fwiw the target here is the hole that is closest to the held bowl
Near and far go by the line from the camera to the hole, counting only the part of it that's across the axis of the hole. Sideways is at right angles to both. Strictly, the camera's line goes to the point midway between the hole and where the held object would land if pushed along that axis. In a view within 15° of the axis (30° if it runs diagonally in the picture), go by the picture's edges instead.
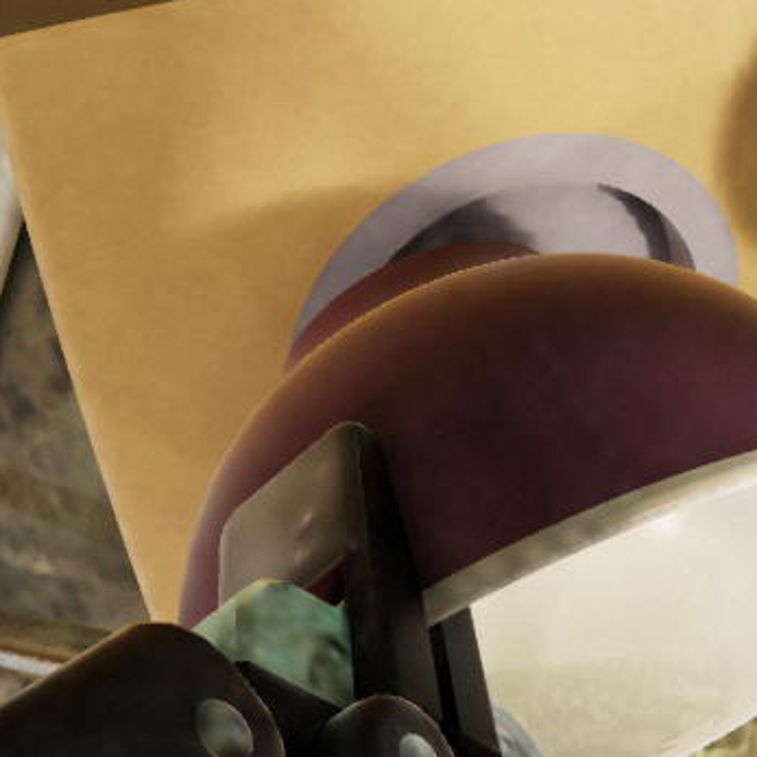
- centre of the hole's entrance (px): [526, 353]
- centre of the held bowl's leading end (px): [431, 357]
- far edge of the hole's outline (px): [583, 466]
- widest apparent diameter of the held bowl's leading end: 317 px
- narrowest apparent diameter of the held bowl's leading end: 185 px
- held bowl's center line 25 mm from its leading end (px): [490, 479]
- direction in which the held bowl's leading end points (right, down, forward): [-0.35, -0.76, 0.54]
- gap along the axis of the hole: 0.9 cm
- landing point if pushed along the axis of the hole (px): [415, 326]
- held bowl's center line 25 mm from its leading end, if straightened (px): [481, 457]
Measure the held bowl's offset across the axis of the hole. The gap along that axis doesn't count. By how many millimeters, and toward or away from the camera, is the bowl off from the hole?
18 mm toward the camera.
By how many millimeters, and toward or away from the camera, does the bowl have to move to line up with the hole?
18 mm away from the camera.
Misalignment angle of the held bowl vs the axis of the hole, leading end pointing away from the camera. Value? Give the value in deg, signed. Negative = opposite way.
-14
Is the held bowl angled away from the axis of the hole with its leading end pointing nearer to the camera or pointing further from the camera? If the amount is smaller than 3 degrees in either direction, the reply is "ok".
nearer
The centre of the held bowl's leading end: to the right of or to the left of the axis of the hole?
left
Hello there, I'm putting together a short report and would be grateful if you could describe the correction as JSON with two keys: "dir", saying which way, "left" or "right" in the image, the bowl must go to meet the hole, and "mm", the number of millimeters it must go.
{"dir": "right", "mm": 15}
